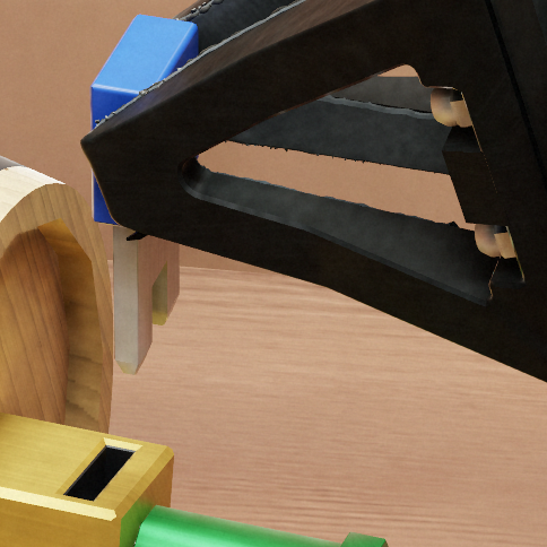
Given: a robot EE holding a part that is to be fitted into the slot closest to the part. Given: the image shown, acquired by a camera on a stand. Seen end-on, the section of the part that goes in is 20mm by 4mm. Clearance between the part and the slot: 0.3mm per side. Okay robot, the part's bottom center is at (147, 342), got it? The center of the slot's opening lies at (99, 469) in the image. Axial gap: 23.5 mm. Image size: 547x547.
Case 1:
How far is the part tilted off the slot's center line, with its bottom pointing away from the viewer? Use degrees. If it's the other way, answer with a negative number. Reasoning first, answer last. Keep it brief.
If it were straight, the part would be seen about 67° from end-on
It's seen about 56° from end-on
Its tail end leans 67 - 56 = 11° toward the viewer, so its bottom points away from the viewer
So: 11

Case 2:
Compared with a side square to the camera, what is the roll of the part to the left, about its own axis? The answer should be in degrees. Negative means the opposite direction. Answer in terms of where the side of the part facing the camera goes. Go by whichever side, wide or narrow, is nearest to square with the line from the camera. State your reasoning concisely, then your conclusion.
Across its bottom, its midline runs from (138, 340) to (156, 344)
Square to the camera, that would run from (137, 342) to (157, 342)
So it's rolled about 18° to the left
So: 18

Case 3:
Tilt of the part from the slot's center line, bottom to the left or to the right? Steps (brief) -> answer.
Bottom at (147, 342)
50 mm back along its center line: (144, 57)
If it were straight, that would be at (170, 29)
The difference has a component of 24.4 px to the left
At about 6.88 px/mm, that's 24.4 / 6.88 = 3.5 mm
Its tail end leans asin(3.5 / 50) = 4° that way, so its bottom points to the right
So: right

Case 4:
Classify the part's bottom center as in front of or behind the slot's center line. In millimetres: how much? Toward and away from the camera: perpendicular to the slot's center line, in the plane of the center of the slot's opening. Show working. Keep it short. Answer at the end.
Bottom at (147, 342), slot at (99, 469)
Gap along the axis ≈ 23.5 mm
Pushed straight in, it lands at (137, 483)
Its miss has a component of 11.2 px toward the viewer
Scale that way ≈ 2.78 px/mm
Offset = 11.2 / 2.78 = 4.0 mm
So: 4.0 mm in front

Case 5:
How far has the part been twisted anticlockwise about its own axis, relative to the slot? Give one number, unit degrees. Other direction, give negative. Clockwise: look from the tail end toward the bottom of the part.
1
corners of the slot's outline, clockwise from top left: (105, 439), (138, 446), (93, 499), (59, 492)
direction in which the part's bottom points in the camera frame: [0.00, 0.83, 0.56]
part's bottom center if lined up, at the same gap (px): (109, 329)
